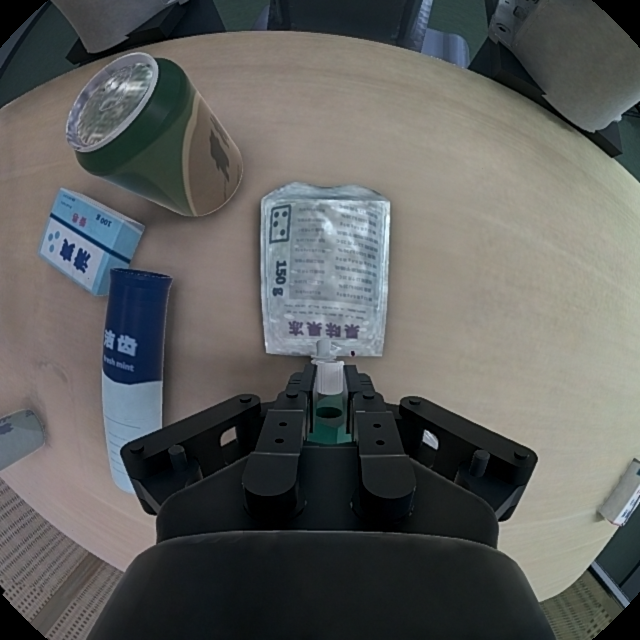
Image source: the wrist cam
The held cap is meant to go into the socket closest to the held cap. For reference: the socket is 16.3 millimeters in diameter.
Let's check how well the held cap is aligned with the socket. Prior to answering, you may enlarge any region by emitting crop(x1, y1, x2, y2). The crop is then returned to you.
crop(270, 330, 380, 440)
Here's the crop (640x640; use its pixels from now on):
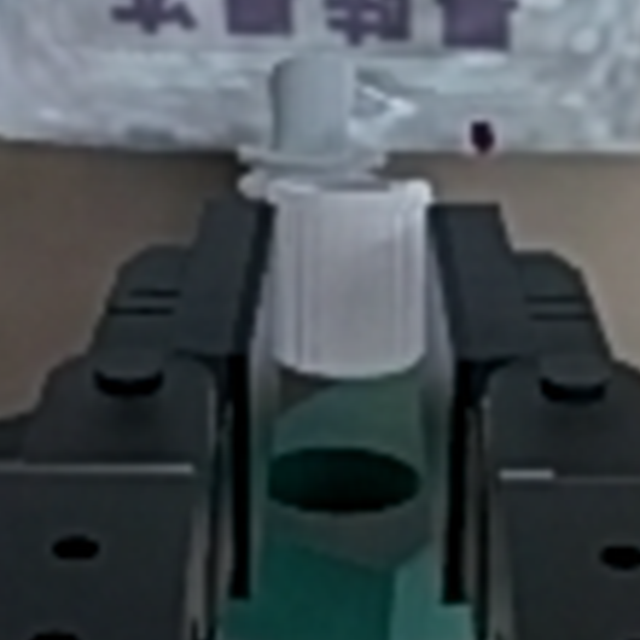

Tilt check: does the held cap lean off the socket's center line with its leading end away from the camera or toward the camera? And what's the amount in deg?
toward, 10 degrees

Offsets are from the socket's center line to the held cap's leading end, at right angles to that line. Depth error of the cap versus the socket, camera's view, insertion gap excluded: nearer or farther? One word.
nearer

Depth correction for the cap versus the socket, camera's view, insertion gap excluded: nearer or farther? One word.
farther
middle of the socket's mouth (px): [338, 479]
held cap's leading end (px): [347, 365]
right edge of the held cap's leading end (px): [422, 365]
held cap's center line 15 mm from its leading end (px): [349, 206]
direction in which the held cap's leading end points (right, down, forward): [-0.01, 1.00, -0.06]
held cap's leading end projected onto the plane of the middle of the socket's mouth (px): [342, 494]
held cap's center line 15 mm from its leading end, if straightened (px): [353, 211]
